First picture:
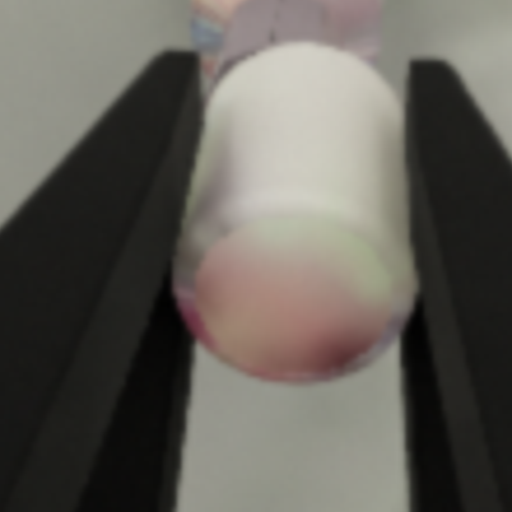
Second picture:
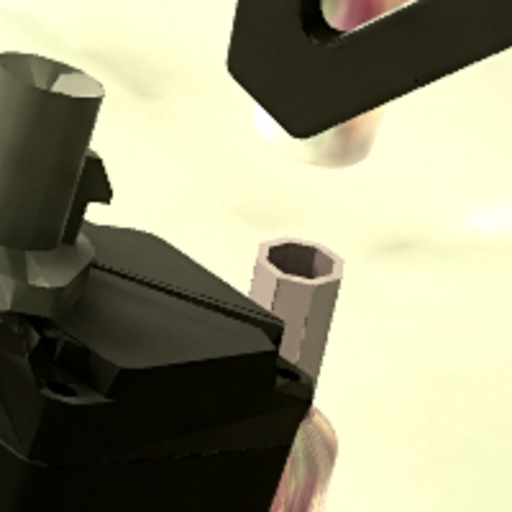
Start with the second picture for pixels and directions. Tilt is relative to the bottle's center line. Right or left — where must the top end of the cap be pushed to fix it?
It must be pushed to the left.
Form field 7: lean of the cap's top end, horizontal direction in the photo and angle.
Right, 7°
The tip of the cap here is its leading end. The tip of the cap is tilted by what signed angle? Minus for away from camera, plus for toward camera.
-2°
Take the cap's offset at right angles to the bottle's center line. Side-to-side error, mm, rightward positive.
-2.3 mm
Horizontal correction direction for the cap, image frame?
right
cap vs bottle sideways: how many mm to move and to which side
2.3 mm, right
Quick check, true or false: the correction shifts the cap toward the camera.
True
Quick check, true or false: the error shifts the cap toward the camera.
False
